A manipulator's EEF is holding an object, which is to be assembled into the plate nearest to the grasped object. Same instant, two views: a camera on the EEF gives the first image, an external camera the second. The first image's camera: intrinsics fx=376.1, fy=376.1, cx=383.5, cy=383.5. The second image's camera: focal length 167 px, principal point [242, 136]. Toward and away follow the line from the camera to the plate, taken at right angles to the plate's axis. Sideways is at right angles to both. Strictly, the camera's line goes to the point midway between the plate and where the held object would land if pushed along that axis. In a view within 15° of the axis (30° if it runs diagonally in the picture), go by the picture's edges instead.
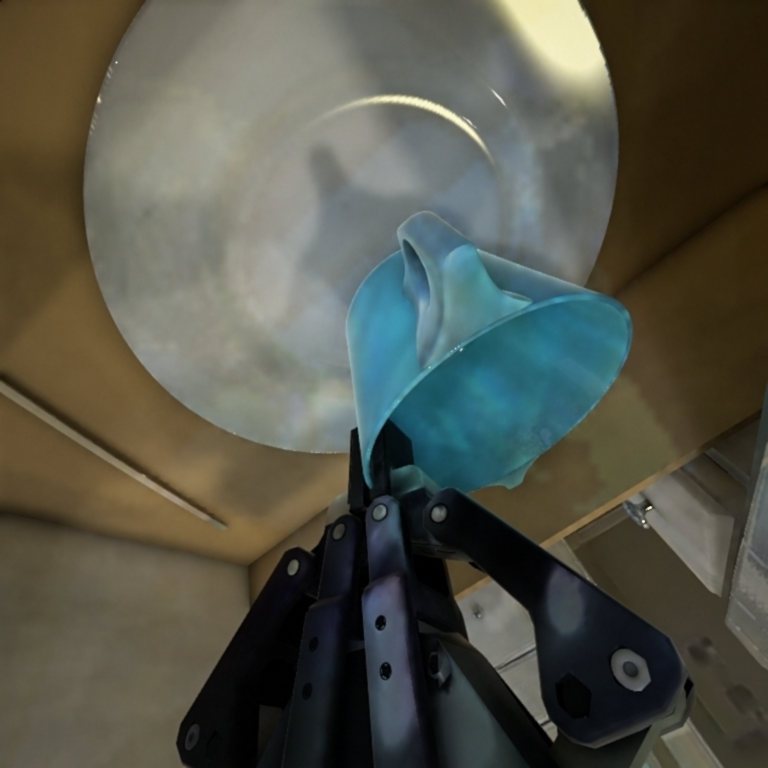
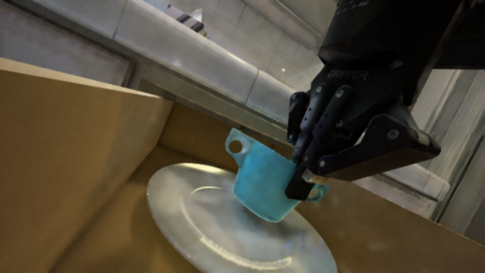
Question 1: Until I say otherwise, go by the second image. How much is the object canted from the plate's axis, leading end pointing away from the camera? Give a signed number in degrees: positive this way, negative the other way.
-5
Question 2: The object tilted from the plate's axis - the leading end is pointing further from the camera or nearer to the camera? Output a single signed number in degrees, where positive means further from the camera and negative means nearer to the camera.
-5
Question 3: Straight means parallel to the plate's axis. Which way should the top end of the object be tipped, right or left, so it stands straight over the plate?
It should be tipped left.
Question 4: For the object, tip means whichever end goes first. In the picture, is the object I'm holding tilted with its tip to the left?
Yes
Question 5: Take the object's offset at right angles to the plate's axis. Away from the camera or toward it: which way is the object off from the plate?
away
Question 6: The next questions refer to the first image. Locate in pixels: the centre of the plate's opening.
[397, 294]
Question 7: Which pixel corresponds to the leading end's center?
[417, 311]
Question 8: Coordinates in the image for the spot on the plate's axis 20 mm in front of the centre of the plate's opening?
[413, 316]
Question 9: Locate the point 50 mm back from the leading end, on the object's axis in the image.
[477, 389]
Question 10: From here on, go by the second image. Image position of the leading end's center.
[255, 203]
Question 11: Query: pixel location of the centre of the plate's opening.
[247, 206]
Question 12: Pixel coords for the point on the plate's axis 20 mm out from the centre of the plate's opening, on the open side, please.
[253, 191]
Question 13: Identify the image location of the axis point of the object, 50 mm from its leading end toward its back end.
[276, 168]
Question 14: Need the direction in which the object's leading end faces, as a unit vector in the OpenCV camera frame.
[-0.52, 0.85, 0.00]
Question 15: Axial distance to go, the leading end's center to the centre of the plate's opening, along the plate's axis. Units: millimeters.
5.8 mm
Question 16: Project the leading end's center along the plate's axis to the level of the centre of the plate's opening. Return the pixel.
[253, 207]
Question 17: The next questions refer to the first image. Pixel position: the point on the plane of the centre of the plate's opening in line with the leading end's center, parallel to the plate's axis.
[412, 305]
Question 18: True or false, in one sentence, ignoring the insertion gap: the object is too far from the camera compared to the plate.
True, it is too far from the camera.
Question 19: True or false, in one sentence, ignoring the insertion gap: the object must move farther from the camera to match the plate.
False, it must not move farther from the camera.
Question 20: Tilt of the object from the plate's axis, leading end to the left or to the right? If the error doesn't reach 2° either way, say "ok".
ok
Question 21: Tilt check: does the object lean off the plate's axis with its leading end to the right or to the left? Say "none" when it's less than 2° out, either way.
none
